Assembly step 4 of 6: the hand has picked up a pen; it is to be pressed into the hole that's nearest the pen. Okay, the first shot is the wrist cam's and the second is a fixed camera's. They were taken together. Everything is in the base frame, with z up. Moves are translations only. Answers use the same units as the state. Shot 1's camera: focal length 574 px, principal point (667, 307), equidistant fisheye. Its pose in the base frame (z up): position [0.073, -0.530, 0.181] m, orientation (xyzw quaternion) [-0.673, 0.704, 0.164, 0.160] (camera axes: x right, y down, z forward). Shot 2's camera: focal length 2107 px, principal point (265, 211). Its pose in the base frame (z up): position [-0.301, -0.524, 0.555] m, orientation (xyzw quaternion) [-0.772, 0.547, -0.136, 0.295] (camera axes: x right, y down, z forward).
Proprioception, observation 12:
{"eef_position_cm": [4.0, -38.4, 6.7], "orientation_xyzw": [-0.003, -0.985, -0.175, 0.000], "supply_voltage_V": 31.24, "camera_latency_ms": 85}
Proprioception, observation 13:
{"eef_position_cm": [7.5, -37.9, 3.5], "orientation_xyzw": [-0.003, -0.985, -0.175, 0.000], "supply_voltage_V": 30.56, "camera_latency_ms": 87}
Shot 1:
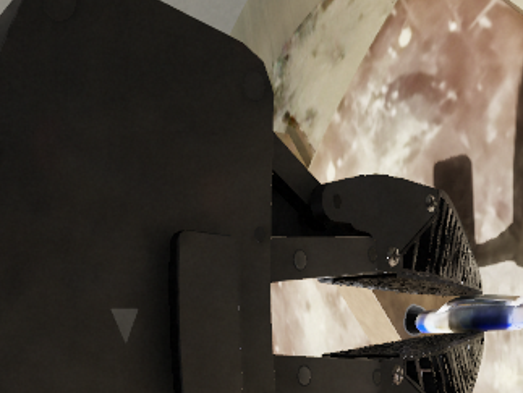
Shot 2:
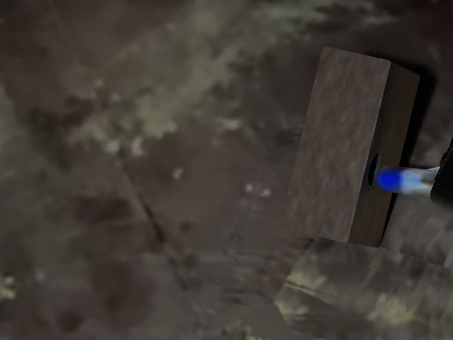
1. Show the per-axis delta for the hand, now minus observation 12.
[3.5, 0.5, -3.2]
